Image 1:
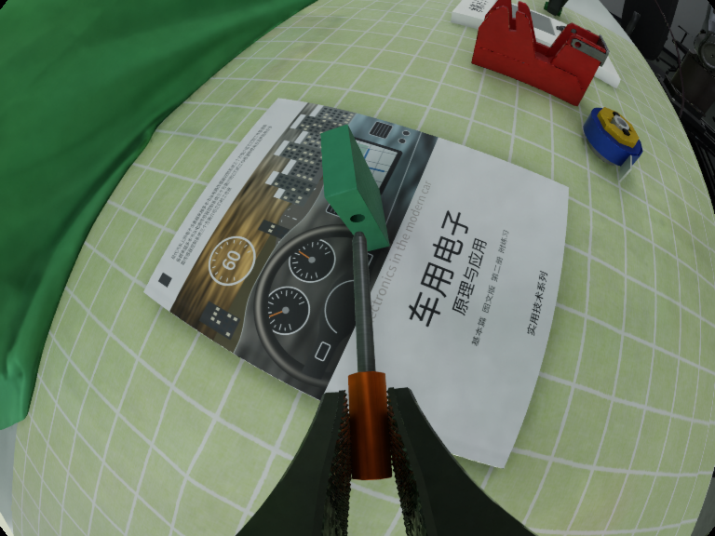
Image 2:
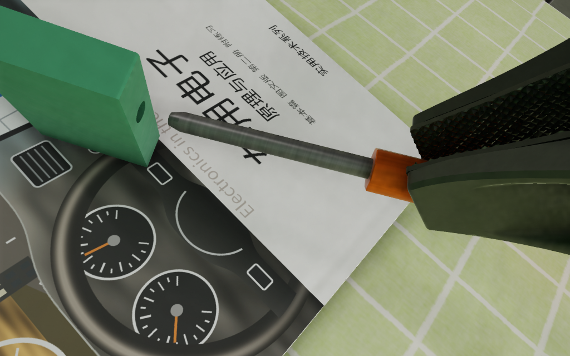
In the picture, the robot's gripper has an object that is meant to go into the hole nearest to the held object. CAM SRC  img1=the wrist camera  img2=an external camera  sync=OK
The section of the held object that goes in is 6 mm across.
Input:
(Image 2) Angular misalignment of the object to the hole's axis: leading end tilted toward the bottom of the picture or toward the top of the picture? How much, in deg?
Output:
down, 4°
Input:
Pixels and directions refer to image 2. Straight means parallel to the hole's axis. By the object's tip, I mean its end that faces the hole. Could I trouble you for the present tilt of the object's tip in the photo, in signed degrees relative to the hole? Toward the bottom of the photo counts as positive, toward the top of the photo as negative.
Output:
+4°
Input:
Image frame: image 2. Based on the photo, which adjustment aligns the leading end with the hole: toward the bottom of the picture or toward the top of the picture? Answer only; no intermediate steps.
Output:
down
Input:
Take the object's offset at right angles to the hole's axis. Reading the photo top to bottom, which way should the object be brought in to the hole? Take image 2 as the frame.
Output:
Toward the bottom
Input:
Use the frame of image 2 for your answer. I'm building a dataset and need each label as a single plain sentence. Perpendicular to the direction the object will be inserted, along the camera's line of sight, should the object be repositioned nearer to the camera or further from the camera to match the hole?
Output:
It should be repositioned further from the camera.
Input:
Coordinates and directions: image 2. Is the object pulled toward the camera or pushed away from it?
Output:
pulled
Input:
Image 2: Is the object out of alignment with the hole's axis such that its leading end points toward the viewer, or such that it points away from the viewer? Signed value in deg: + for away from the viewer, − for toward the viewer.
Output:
+11
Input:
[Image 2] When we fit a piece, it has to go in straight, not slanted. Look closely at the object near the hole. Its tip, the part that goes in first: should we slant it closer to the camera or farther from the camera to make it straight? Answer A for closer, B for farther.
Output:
A
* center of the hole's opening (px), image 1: (357, 218)
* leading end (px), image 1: (359, 234)
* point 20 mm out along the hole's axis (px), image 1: (362, 259)
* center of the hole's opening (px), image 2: (140, 112)
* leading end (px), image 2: (170, 119)
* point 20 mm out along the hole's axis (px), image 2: (206, 133)
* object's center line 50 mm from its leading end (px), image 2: (336, 160)
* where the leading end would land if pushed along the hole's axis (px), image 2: (140, 109)
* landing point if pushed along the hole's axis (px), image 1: (356, 216)
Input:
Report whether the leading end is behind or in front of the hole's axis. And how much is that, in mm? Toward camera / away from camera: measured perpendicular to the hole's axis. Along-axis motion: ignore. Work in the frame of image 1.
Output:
in front, 1.7 mm
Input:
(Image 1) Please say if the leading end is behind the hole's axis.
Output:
no
